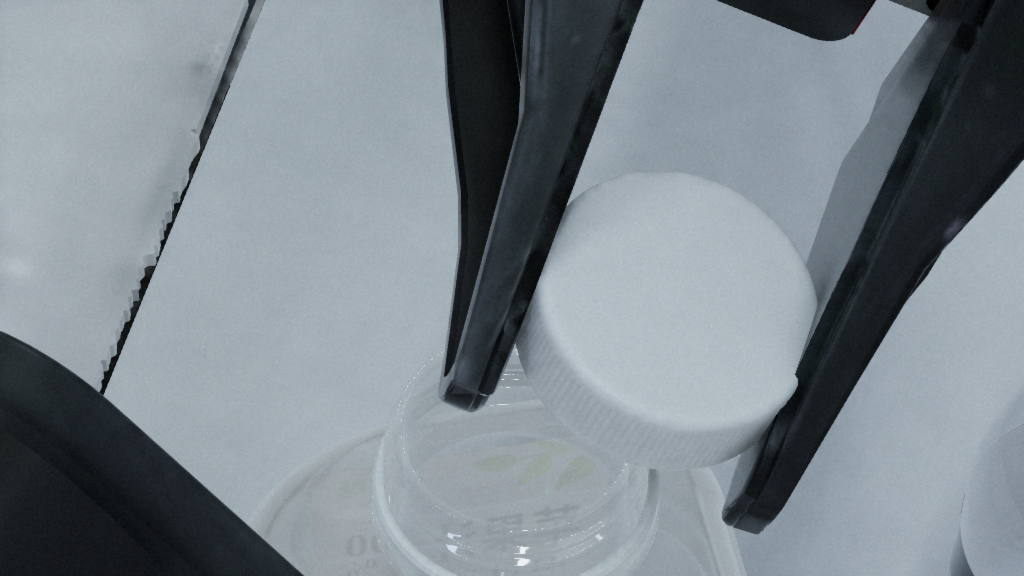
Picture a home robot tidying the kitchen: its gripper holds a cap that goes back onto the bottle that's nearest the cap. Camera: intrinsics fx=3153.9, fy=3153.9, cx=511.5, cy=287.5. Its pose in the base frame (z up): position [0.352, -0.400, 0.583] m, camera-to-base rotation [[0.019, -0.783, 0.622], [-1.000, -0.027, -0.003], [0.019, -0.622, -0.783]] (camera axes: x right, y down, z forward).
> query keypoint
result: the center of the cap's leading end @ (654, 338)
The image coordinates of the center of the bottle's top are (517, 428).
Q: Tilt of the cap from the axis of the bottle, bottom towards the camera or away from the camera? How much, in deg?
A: 9° away
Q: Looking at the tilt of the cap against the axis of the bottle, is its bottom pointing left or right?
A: left
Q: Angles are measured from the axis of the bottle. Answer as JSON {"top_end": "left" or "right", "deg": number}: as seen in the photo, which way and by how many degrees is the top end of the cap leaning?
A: {"top_end": "right", "deg": 14}
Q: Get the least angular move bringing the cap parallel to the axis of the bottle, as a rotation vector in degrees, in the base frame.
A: [-14, 9, 0]
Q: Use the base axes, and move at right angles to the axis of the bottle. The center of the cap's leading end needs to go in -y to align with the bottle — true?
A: no
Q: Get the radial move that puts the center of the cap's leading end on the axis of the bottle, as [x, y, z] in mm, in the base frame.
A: [0.0, 17.9, 0.0]
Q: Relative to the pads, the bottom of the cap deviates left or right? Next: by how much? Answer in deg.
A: 0°
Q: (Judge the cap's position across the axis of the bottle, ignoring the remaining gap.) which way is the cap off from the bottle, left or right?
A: right
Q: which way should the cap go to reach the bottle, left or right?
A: left
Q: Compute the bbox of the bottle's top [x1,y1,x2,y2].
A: [391, 329, 642, 532]
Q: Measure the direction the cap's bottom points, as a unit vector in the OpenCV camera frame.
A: [-0.25, 0.47, 0.85]
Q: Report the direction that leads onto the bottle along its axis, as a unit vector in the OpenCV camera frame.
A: [-0.02, 0.62, 0.78]
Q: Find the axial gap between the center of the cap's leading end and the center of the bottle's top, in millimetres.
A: 21
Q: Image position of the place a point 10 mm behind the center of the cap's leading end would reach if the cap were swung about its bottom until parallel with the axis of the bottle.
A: (658, 291)
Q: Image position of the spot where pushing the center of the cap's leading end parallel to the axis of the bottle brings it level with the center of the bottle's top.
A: (646, 431)
